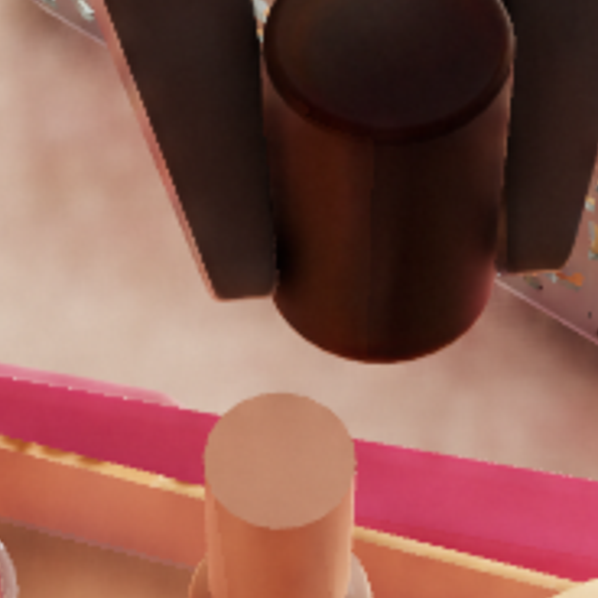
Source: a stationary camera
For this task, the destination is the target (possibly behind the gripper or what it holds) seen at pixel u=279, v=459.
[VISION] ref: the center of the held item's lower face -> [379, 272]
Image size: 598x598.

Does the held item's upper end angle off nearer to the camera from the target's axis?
no

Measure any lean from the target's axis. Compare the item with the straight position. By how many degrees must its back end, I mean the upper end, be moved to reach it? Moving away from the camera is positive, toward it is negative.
-5°

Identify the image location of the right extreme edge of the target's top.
[356, 462]

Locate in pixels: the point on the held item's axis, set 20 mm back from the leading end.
[389, 80]

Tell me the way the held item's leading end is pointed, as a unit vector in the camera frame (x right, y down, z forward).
[0.05, 0.52, 0.85]

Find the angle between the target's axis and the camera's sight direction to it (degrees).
26°

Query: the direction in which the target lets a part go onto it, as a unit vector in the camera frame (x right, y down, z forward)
[0.05, 0.44, 0.90]

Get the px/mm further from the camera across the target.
12.4

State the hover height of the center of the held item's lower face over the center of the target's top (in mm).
28.8 mm

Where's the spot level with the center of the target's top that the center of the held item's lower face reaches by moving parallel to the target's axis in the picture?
[366, 468]
